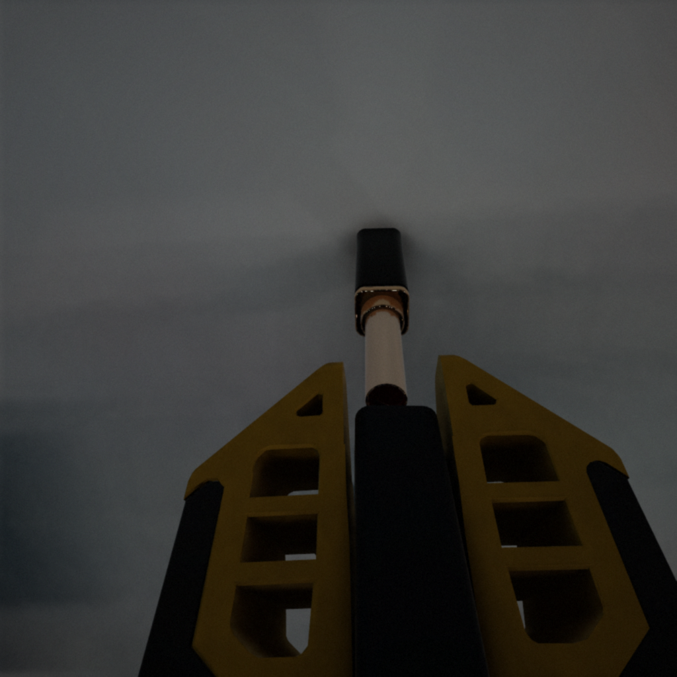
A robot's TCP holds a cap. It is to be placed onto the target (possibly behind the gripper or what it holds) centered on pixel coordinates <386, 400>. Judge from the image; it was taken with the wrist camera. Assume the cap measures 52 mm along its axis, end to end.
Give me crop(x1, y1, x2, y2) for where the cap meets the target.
crop(220, 280, 570, 630)
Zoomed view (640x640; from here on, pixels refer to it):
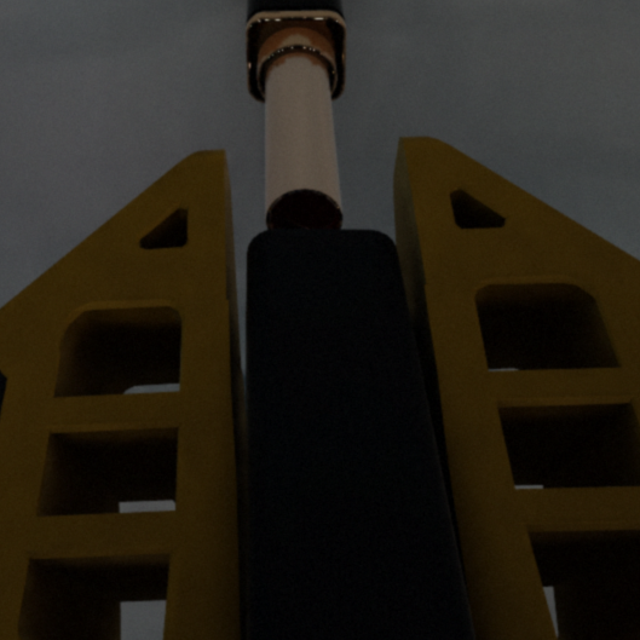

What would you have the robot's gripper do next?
Tilt the cap's tail end 2° to the far side, pivoting on its leading end. Shift the cap 6.2 mm to the far side. Then push it straight on.

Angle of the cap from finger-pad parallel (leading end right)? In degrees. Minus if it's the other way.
0

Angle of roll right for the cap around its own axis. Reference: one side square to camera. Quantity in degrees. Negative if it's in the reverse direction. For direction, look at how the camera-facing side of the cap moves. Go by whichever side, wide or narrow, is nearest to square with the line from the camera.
7

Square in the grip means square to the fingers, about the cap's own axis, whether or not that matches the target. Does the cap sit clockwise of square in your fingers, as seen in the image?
Yes

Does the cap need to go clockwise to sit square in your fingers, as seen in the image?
No

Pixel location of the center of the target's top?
(304, 220)

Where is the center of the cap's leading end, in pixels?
(319, 289)

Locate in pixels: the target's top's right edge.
(343, 218)

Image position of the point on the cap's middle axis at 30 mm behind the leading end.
(343, 536)

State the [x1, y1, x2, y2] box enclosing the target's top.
[264, 188, 343, 251]

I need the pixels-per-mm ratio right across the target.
8.4

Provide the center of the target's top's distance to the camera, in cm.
13.1 cm

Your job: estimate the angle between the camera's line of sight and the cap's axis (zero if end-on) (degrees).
39°

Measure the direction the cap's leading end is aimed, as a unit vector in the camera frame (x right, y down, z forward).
[0.02, -0.49, 0.87]

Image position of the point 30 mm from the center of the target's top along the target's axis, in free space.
(313, 412)

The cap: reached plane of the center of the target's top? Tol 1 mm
no

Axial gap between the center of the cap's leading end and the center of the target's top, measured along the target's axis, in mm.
19.4 mm

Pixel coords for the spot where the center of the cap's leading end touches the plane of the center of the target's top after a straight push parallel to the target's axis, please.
(312, 177)
